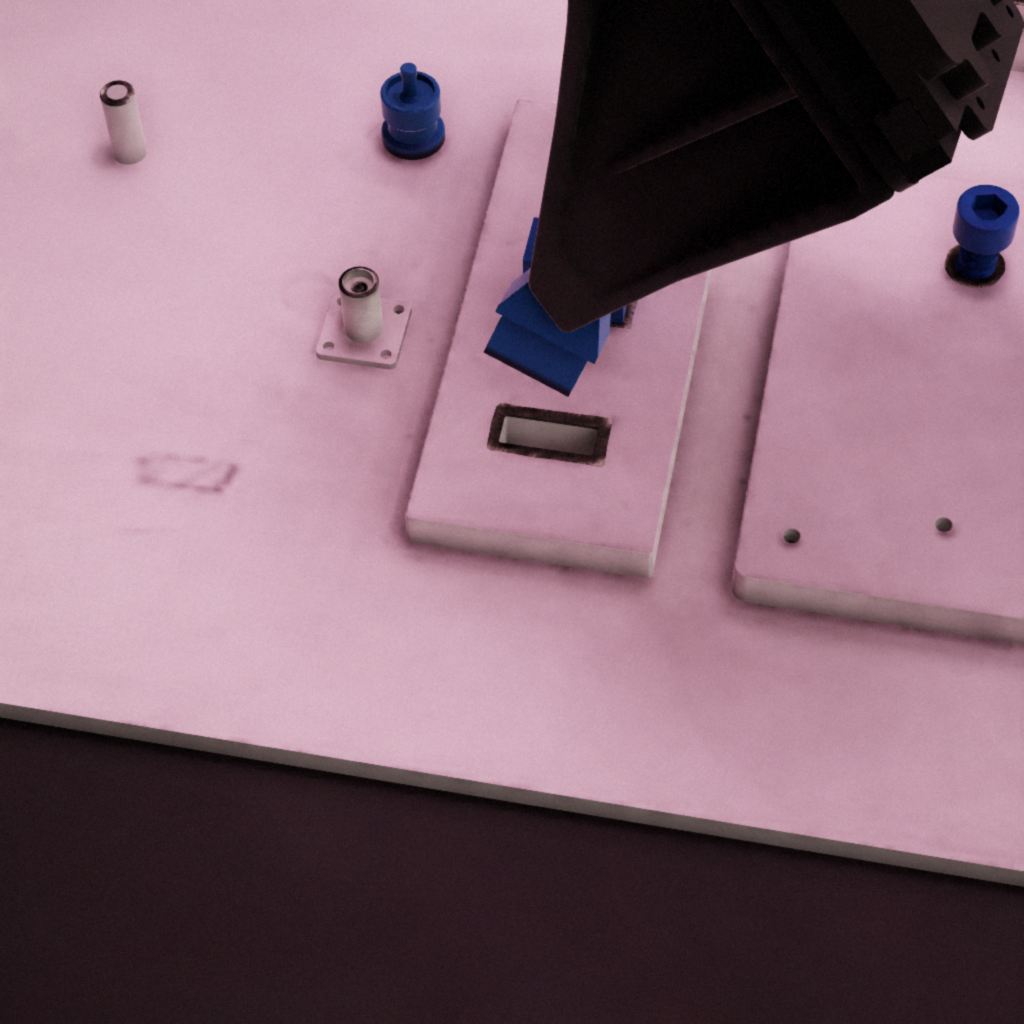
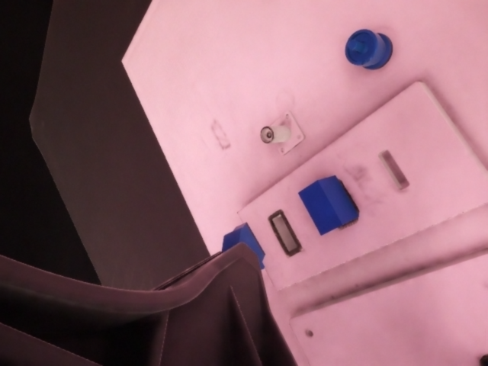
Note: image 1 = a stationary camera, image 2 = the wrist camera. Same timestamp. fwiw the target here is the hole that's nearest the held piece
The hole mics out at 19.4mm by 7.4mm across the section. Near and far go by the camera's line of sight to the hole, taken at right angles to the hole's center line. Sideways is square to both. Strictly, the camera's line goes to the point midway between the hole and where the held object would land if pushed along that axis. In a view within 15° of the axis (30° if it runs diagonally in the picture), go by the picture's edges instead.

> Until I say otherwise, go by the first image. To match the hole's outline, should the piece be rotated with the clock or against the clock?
against
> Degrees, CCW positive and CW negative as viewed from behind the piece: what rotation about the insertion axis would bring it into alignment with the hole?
9°
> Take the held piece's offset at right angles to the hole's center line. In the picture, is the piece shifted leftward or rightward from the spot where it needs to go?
It's shifted leftward.
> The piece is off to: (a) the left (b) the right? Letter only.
a
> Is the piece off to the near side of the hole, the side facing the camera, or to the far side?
near
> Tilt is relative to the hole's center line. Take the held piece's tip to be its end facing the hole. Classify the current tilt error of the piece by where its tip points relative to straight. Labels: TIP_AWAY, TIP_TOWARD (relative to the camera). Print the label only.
TIP_TOWARD
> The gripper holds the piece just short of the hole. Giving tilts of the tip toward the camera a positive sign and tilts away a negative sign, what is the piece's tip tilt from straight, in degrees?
+14°
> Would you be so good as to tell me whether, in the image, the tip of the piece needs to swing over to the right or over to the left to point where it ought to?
It needs to swing 23° over to the right.
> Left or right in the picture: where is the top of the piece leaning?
Right
